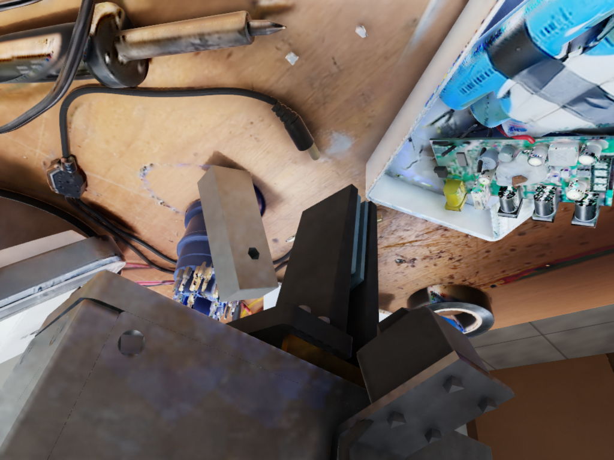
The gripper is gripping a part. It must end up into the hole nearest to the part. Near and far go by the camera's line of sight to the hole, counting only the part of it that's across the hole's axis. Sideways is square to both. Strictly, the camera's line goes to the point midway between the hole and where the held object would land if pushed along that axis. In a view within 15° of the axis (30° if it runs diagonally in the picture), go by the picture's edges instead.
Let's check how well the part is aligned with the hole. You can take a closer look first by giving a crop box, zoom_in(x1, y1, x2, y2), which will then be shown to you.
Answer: zoom_in(210, 210, 310, 310)
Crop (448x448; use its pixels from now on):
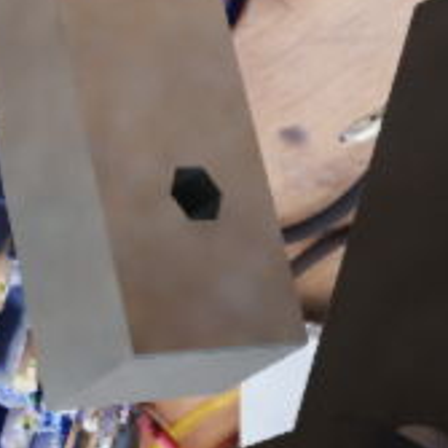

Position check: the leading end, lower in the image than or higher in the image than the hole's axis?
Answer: Lower

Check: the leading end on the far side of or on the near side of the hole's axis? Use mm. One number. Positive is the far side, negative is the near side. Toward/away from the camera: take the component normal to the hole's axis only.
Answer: +3.5

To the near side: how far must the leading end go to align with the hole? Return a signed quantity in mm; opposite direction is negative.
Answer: +3.5

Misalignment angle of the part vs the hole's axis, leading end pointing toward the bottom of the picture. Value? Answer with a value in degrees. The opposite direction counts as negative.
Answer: -5.4
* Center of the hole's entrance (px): [196, 193]
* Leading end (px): [340, 141]
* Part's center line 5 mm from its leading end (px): [369, 126]
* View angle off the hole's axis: 40.8°
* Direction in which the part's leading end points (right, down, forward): [-0.68, 0.35, 0.64]
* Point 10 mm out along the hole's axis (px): [242, 160]
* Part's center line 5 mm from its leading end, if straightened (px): [367, 122]
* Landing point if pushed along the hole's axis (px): [236, 212]
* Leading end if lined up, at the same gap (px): [298, 119]
